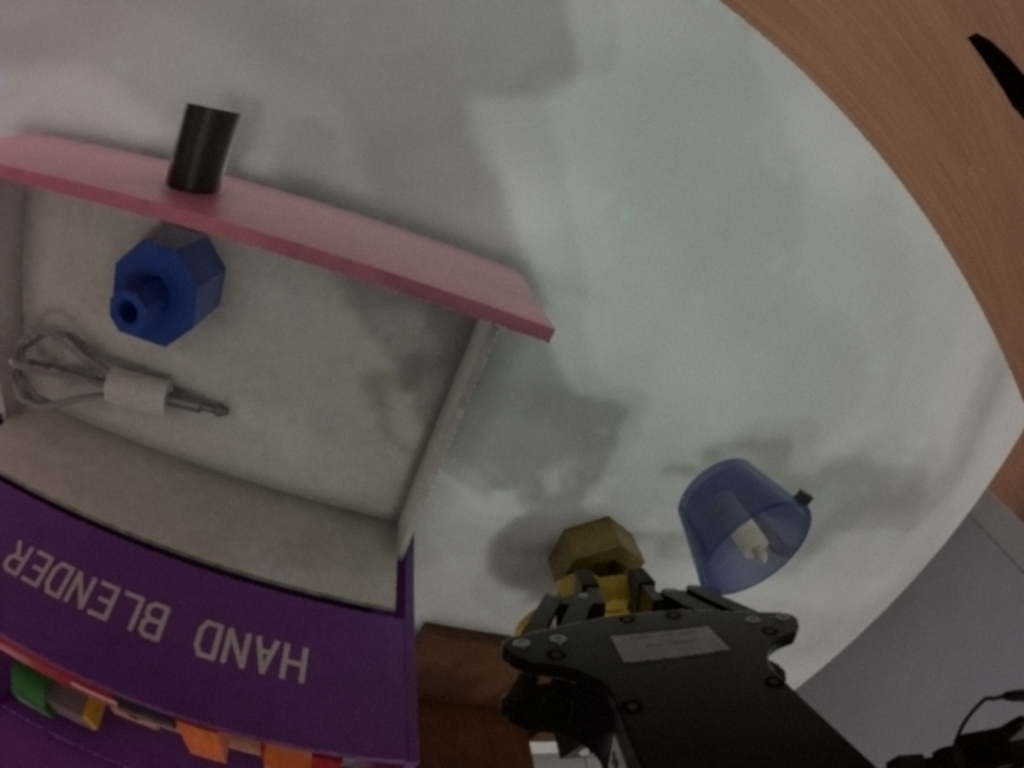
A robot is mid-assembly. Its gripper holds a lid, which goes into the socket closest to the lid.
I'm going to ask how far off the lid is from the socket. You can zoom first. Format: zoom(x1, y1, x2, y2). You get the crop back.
zoom(520, 500, 700, 680)
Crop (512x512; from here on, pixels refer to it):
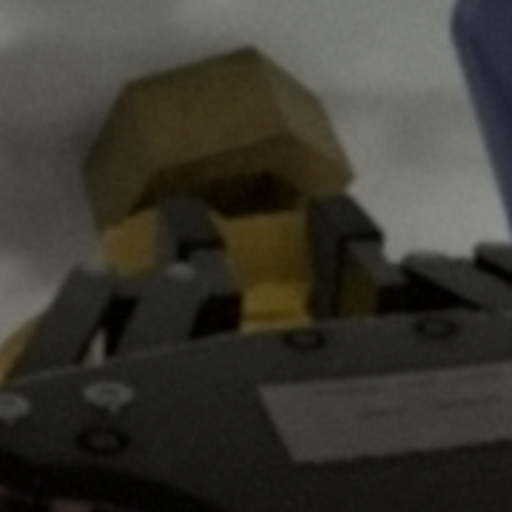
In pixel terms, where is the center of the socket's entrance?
(232, 218)
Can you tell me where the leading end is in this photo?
(162, 244)
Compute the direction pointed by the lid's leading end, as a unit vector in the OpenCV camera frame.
[-0.10, -0.54, 0.84]
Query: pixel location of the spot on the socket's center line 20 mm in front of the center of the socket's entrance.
(263, 303)
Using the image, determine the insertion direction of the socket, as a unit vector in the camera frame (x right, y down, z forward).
[-0.15, -0.47, 0.87]
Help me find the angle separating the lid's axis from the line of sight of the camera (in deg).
59°
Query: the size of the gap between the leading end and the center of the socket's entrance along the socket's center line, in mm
3 mm
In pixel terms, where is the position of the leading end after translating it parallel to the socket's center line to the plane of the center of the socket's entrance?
(158, 231)
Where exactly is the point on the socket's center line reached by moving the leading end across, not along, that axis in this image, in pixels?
(236, 230)
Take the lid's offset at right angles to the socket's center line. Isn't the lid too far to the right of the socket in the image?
No
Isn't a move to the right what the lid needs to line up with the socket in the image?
Yes
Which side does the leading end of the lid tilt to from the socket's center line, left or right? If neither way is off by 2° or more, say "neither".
Right
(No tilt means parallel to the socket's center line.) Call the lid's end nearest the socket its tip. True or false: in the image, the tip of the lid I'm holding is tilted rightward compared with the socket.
True
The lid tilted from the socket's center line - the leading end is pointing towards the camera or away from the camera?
Towards
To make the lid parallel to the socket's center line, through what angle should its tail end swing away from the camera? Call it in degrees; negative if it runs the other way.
-3
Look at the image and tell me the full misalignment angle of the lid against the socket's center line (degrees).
5°
